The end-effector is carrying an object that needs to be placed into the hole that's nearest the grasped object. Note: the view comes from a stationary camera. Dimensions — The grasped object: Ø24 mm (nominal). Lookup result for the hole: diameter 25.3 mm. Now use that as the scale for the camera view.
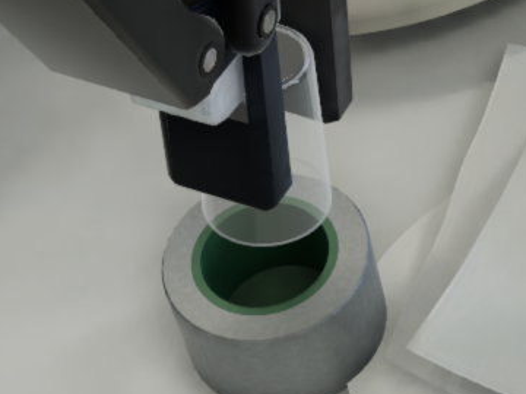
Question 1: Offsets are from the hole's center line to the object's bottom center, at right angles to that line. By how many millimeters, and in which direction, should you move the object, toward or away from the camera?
5.4 mm away from the camera

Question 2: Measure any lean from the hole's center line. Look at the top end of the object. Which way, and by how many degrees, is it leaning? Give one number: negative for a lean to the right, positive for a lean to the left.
-8°

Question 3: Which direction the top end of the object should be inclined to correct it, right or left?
It should be inclined to the left.

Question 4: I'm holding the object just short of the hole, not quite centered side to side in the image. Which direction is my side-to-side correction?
Leftward.

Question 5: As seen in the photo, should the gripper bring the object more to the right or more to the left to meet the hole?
It should bring it more to the left.

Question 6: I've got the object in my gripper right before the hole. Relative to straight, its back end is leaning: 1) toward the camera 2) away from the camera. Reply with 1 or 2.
2

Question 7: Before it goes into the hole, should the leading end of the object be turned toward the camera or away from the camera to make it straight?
away
